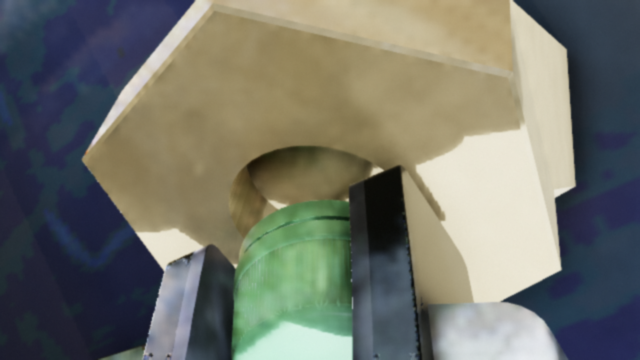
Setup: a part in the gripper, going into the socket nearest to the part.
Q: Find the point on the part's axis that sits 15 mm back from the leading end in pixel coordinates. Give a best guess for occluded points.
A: (327, 345)
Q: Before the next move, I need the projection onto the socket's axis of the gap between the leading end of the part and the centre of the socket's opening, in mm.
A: 8.0 mm
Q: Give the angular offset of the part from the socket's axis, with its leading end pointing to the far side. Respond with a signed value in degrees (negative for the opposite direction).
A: 2
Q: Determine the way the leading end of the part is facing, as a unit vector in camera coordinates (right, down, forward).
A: [-0.02, -0.68, 0.73]
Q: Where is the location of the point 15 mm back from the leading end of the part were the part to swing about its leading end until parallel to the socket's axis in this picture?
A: (306, 344)
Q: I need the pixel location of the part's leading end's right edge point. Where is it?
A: (407, 265)
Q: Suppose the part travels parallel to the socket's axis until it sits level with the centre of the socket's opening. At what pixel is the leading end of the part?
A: (332, 220)
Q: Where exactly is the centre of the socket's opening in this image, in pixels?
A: (320, 217)
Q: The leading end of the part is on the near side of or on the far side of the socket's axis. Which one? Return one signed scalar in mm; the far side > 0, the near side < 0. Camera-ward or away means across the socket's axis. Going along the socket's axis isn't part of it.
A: 0.0
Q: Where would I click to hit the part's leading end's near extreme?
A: (337, 198)
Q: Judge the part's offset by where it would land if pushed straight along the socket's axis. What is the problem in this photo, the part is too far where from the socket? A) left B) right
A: B
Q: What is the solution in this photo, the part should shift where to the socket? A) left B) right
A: A
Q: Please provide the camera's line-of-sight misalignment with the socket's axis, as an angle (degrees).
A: 47 deg
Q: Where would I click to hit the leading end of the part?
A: (324, 259)
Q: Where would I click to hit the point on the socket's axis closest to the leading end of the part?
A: (311, 256)
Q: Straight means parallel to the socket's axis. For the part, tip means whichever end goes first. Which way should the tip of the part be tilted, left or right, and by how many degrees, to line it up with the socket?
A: Right, 10 degrees
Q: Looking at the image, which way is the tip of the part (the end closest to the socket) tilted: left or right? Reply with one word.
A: left
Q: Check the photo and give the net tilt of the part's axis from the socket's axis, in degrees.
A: 11 deg
